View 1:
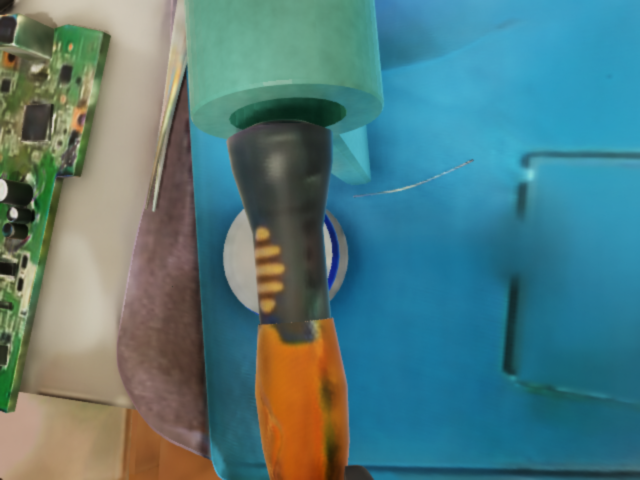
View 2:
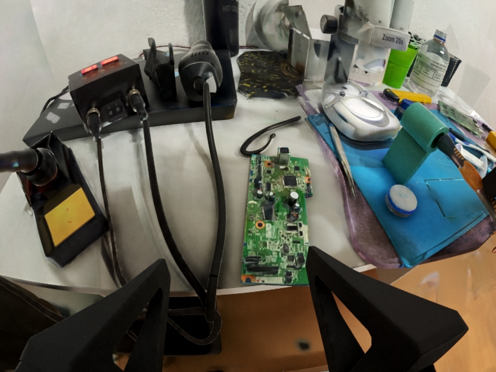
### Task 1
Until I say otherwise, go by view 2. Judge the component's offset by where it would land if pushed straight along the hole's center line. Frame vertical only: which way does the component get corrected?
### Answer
Toward the bottom

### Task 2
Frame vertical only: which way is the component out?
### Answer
Toward the top

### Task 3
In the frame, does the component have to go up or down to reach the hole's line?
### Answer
It has to go down in the frame.

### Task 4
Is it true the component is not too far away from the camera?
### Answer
Yes

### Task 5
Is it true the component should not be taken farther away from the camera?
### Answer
No

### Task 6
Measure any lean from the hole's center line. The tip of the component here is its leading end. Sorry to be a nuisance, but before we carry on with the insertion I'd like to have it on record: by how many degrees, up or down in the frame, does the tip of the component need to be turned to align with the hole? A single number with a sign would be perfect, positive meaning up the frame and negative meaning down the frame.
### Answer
-2°

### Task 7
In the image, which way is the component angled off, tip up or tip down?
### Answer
Tip up
